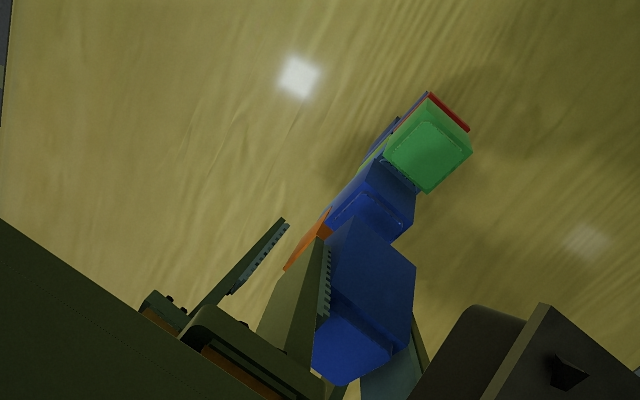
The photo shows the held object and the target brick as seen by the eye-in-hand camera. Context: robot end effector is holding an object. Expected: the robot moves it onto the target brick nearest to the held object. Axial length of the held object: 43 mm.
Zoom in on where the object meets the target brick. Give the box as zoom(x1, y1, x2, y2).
zoom(200, 110, 490, 400)
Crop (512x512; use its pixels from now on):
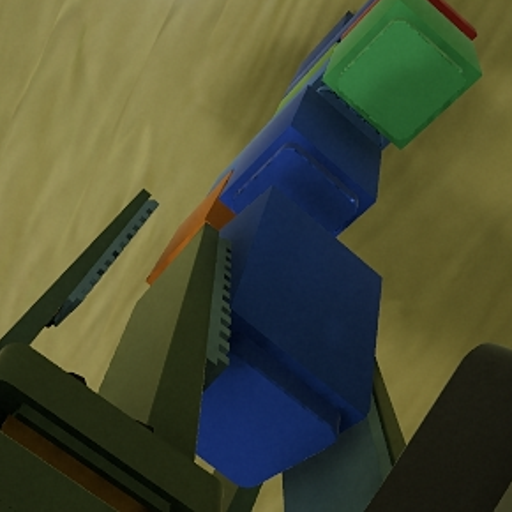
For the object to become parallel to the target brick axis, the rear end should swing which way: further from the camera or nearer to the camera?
Nearer
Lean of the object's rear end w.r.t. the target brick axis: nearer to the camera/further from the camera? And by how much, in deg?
8° further
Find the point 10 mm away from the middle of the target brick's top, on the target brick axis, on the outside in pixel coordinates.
(287, 223)
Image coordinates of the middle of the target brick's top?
(292, 207)
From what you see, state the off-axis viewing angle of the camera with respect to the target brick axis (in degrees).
27
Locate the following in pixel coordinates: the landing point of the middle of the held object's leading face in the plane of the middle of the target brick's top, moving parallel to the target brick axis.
(304, 192)
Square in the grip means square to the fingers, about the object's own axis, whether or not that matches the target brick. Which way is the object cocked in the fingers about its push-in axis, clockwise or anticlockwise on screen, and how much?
clockwise, 2°
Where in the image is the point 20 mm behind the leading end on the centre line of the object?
(262, 331)
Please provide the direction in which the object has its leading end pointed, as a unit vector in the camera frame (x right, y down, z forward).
[0.25, -0.51, 0.83]
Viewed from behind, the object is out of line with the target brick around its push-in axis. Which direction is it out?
Clockwise
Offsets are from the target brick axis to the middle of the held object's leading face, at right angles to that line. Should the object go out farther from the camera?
Yes
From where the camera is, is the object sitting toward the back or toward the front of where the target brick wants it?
front
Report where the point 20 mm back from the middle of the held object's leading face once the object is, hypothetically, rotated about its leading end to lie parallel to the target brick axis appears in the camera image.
(263, 320)
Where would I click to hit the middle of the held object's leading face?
(279, 269)
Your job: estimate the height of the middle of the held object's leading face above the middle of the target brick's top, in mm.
41.4
